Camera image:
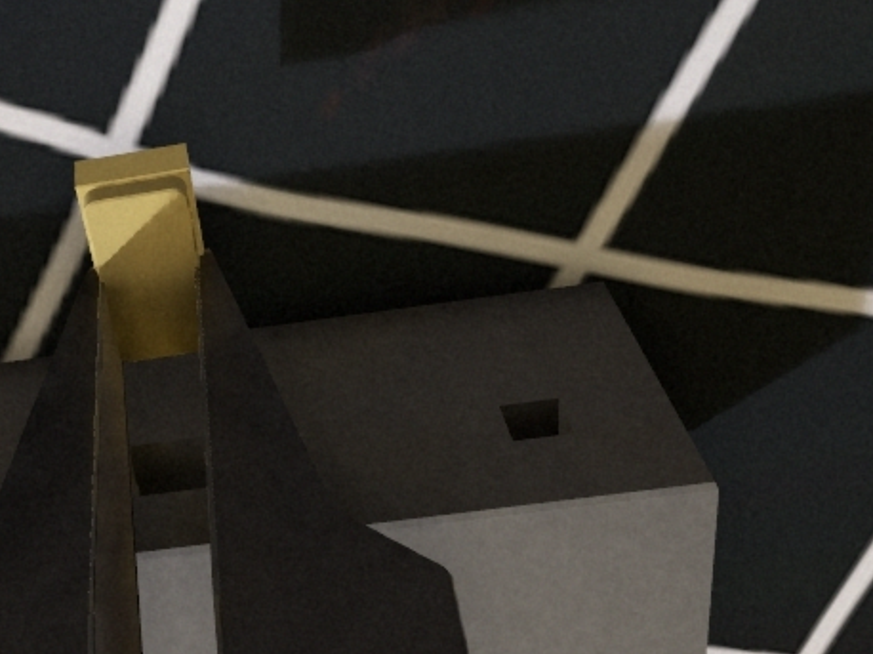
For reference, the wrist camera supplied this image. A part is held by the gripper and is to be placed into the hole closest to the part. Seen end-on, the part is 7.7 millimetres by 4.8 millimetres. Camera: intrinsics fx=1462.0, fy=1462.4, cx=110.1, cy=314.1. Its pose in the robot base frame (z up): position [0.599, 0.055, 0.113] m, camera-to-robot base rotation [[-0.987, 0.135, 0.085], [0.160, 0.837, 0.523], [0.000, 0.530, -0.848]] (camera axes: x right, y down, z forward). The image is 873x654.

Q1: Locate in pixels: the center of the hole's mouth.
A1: (188, 463)
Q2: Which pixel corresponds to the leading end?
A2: (165, 339)
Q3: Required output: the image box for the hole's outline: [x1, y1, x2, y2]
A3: [129, 431, 251, 497]
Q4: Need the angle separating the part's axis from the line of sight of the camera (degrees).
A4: 48°
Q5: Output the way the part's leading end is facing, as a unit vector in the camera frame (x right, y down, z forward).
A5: [0.18, 0.74, 0.65]
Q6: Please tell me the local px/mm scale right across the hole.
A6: 12.3
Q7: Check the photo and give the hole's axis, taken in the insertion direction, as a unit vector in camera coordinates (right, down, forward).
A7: [0.16, 0.84, 0.52]
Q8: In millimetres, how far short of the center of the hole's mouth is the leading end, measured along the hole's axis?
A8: 14.3 mm
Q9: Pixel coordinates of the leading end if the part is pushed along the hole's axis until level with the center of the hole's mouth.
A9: (191, 488)
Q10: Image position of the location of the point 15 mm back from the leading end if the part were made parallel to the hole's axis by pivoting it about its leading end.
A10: (135, 159)
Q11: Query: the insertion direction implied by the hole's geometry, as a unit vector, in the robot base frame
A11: [0.00, 1.00, 0.00]
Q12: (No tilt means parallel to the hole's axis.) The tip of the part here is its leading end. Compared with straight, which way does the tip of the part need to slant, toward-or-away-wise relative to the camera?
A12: Toward the camera
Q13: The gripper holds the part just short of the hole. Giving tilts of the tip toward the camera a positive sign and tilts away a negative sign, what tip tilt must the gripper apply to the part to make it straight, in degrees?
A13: +9°
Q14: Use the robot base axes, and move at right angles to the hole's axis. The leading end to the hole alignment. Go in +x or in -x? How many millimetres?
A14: +x, 0.1 mm
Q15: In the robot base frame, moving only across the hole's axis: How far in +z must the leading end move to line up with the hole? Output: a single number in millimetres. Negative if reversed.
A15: -3.2
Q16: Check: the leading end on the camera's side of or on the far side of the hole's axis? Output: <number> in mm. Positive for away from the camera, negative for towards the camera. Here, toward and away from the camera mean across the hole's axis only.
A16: -3.2
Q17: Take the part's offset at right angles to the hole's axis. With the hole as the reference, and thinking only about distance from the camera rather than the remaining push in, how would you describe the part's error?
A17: Closer to the camera than the target
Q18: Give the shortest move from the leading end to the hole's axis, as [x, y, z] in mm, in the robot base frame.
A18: [0.1, 0.0, -3.2]
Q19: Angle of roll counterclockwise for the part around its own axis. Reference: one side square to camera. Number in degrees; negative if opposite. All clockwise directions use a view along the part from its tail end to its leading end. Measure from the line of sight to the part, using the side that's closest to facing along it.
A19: -4
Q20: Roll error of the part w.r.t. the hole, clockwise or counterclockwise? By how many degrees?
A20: 0°
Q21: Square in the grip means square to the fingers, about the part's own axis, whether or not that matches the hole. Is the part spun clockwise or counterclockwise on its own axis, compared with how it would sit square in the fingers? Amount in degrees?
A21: counterclockwise, 2°
